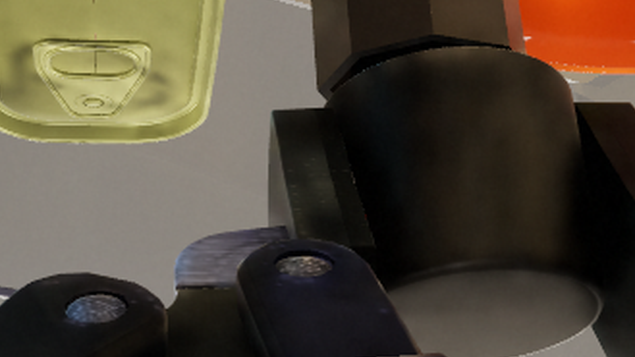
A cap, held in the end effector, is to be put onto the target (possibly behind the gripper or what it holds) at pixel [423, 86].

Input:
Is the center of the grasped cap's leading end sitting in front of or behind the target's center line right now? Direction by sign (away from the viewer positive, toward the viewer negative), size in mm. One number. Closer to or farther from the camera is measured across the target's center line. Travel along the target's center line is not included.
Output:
2.4

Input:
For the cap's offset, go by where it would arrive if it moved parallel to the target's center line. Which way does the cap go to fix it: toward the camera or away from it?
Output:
Toward the camera, 2.4 mm.

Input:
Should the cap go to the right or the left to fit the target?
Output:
It should go to the left.

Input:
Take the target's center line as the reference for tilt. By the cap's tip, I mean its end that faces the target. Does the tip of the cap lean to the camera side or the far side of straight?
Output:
It leans to the far side, by 4°.

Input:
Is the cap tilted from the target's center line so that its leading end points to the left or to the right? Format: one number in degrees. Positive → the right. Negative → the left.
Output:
-1

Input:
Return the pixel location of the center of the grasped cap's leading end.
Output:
[443, 112]

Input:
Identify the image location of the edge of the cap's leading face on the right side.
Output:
[573, 98]

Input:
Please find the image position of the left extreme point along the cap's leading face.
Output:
[317, 127]

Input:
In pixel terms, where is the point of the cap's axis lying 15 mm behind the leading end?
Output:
[458, 227]

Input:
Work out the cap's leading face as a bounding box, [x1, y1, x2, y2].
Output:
[318, 44, 571, 172]

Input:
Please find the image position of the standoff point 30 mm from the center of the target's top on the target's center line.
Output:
[451, 332]

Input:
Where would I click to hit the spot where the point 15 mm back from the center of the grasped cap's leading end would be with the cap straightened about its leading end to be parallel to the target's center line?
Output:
[457, 231]

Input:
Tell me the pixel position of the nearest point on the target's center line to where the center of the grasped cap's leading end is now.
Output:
[426, 106]

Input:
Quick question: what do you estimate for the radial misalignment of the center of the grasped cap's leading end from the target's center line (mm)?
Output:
3.1
